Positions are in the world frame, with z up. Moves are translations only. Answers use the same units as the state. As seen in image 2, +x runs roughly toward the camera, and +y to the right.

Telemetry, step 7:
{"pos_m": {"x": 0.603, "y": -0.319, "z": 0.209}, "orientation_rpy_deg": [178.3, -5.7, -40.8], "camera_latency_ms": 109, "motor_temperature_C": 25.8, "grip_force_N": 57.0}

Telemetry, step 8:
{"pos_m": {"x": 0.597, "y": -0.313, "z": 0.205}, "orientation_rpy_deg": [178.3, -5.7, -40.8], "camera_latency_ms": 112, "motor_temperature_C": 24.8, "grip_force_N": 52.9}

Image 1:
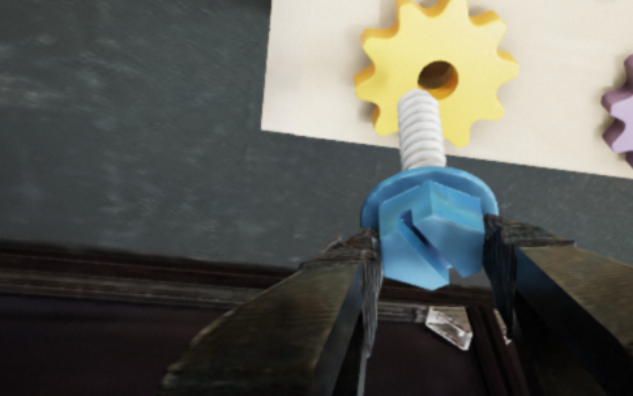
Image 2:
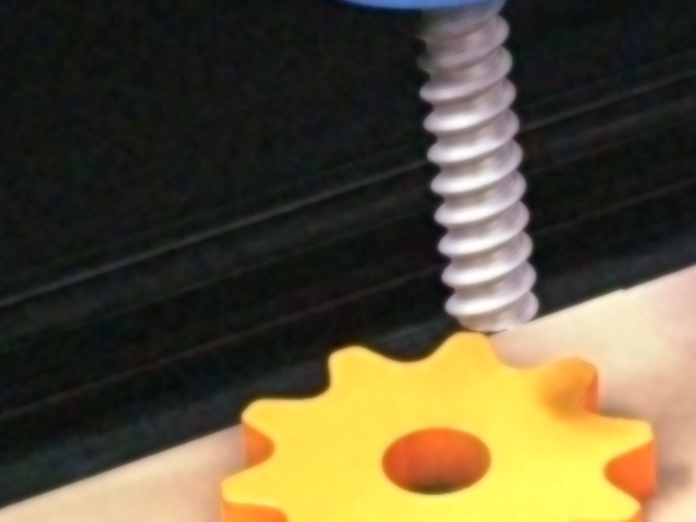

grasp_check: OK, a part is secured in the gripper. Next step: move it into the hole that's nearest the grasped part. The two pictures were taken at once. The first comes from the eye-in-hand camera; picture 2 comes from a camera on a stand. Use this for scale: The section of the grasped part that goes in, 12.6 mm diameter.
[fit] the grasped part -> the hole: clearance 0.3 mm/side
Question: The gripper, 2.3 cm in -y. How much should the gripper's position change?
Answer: {"x": 0.000, "y": -0.023, "z": 0.000}
